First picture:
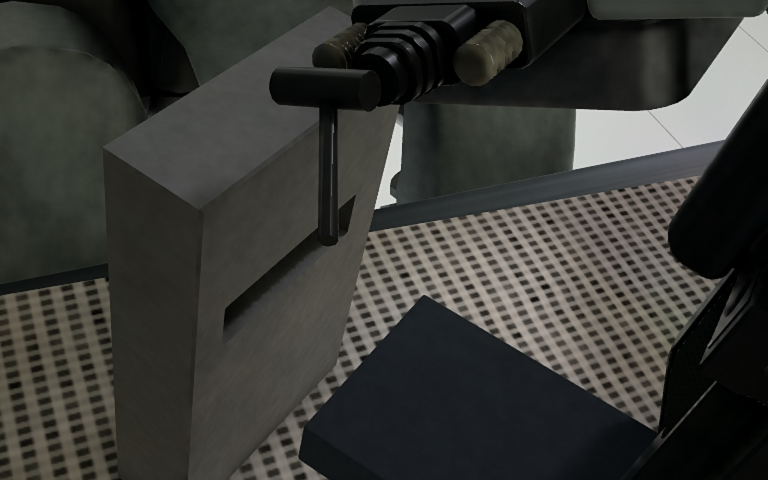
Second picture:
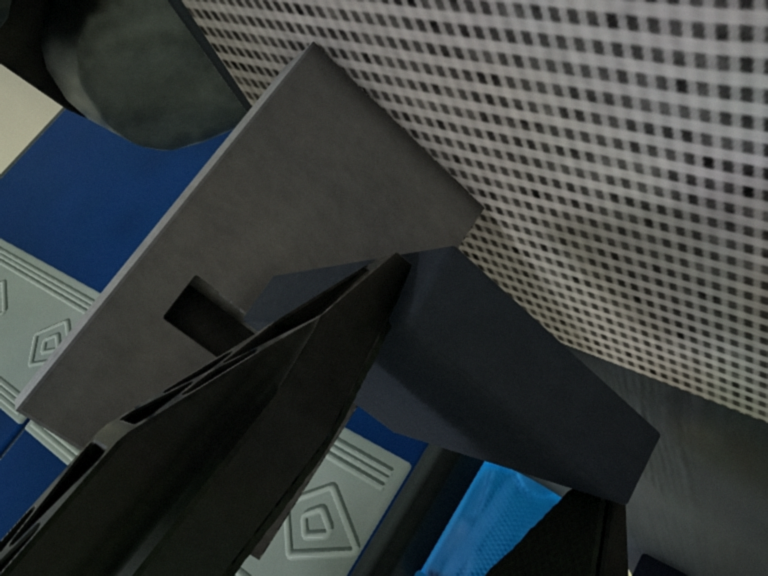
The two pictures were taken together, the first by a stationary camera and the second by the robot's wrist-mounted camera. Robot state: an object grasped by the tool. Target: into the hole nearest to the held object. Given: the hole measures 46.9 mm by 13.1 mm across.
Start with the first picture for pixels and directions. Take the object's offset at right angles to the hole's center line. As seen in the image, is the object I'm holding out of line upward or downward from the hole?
downward
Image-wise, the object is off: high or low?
Low
